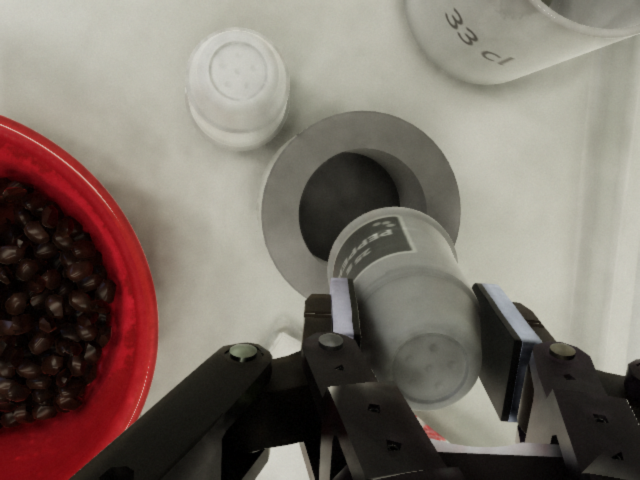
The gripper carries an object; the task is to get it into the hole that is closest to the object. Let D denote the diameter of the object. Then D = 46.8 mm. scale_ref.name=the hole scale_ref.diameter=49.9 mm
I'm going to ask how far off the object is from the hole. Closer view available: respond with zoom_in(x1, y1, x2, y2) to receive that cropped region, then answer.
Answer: zoom_in(240, 90, 570, 420)
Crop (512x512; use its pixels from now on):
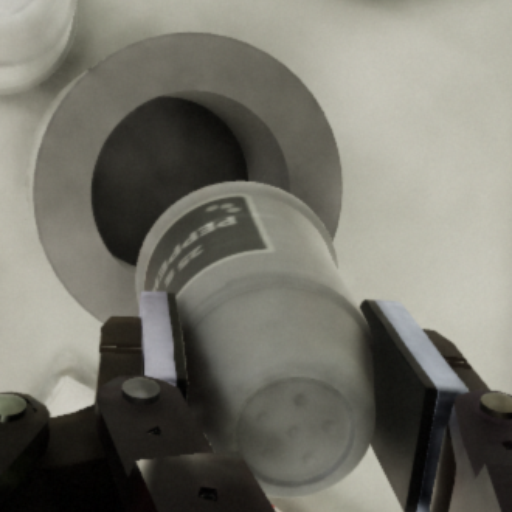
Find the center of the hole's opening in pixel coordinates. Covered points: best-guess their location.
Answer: (192, 193)
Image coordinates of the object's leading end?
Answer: (235, 277)
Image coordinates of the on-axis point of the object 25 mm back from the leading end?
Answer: (251, 318)
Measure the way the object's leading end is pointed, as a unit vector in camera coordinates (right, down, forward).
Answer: [-0.01, -0.29, 0.96]
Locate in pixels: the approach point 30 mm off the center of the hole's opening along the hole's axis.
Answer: (222, 202)
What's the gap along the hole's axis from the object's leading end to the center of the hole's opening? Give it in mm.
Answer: Unclear from nearly end-on: roughly 0 to 20 mm. A look from the side would settle it.
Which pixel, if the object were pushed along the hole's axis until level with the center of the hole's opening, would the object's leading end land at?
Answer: (220, 268)
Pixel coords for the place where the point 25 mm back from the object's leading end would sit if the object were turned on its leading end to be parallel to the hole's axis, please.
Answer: (267, 297)
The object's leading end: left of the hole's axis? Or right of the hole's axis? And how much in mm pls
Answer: 7 mm right
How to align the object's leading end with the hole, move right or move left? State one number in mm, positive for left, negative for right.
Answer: 7
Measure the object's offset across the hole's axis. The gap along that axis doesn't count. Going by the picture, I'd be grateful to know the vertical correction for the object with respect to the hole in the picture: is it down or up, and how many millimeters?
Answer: Up, 19 mm
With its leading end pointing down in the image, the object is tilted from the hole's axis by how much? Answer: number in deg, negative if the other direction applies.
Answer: -10
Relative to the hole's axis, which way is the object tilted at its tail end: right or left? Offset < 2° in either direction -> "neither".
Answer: Left
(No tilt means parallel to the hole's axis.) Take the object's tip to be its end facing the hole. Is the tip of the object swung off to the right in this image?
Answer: Yes.
